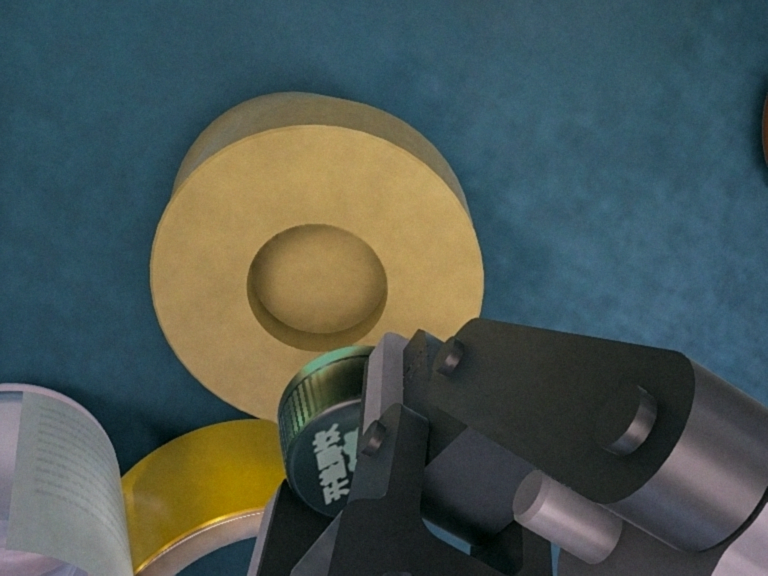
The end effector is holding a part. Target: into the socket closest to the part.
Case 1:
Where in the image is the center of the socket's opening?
(317, 289)
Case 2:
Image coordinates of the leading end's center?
(353, 409)
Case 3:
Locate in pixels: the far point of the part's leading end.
(346, 469)
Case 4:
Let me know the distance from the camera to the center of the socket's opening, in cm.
20.3 cm
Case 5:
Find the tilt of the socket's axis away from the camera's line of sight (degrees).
25
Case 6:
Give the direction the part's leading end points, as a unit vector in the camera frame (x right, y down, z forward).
[-0.22, -0.48, 0.85]
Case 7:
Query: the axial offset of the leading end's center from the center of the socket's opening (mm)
34.2
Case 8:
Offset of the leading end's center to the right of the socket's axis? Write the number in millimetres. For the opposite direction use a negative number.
10.2
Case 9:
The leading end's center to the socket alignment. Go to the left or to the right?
left
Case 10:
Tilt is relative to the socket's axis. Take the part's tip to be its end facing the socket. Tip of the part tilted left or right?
Left
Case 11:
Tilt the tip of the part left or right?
Right
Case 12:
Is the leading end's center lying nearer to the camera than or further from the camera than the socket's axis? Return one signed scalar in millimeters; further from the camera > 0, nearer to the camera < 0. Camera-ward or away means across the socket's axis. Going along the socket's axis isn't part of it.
9.6
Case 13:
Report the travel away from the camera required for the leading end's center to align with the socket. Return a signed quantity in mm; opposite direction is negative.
-9.6
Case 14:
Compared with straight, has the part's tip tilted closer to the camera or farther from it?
Closer to the camera.
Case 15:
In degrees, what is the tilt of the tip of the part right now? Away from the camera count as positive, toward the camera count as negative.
-3°
